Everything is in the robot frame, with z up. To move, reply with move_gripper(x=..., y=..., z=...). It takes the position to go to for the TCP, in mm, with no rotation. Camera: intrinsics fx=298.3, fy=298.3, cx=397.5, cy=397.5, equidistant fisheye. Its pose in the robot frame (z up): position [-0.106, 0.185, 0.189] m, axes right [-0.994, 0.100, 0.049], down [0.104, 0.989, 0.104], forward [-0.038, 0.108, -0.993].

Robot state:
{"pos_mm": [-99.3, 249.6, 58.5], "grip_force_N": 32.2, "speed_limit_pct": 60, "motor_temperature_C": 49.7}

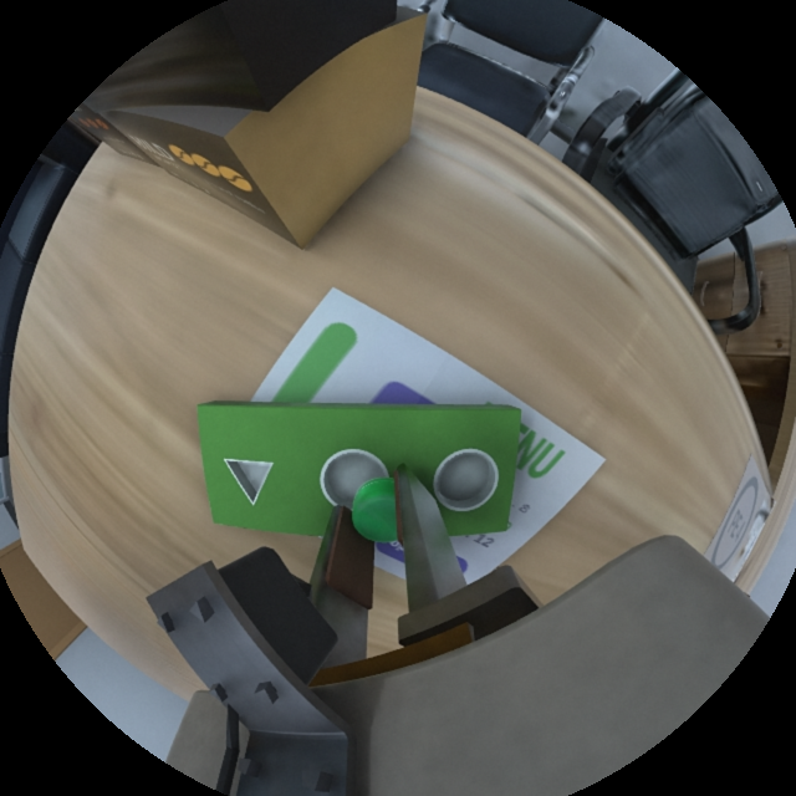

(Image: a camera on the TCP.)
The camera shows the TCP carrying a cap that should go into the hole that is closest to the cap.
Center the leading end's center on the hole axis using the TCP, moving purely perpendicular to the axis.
move_gripper(x=-85.9, y=239.2, z=58.5)

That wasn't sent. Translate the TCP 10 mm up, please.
move_gripper(x=-99.3, y=249.6, z=68.5)
